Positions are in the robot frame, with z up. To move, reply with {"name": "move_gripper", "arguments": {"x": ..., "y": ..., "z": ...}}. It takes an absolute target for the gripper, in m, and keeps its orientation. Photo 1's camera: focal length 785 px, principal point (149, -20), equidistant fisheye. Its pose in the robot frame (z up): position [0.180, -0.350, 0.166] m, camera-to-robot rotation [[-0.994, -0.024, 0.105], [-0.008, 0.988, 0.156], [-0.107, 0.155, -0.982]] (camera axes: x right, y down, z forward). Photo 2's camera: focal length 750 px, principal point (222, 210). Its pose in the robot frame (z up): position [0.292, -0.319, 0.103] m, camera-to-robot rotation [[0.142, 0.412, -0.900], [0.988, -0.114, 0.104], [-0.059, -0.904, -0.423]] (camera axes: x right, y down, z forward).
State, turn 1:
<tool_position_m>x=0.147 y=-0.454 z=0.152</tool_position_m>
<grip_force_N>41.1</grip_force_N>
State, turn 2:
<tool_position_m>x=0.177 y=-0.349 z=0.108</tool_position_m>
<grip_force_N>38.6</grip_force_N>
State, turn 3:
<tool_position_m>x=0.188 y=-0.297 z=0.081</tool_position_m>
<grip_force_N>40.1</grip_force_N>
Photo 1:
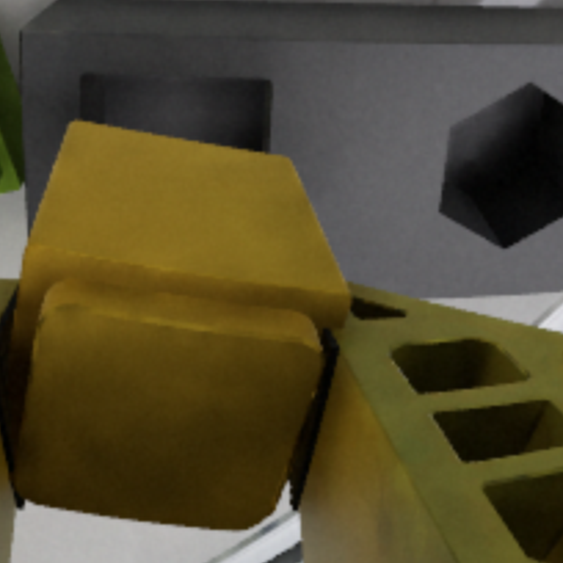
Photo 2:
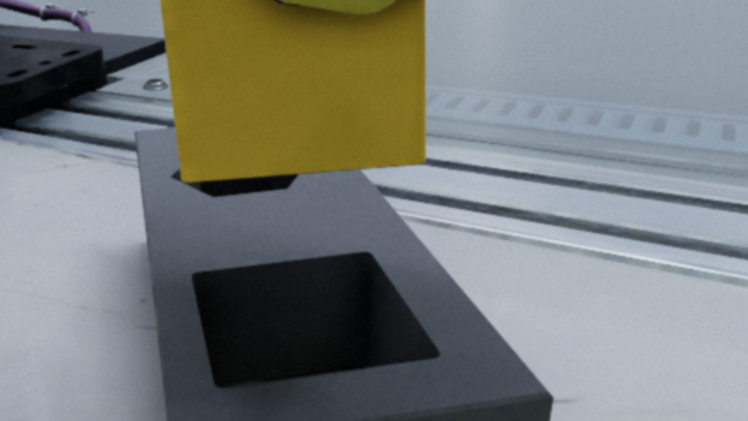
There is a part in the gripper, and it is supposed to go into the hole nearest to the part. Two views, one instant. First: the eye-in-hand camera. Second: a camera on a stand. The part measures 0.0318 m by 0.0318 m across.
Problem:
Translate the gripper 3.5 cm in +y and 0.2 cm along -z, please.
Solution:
{"name": "move_gripper", "arguments": {"x": 0.188, "y": -0.262, "z": 0.079}}

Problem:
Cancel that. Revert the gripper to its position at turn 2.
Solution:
{"name": "move_gripper", "arguments": {"x": 0.177, "y": -0.349, "z": 0.108}}

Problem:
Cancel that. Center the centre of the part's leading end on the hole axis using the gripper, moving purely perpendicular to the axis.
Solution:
{"name": "move_gripper", "arguments": {"x": 0.188, "y": -0.296, "z": 0.081}}
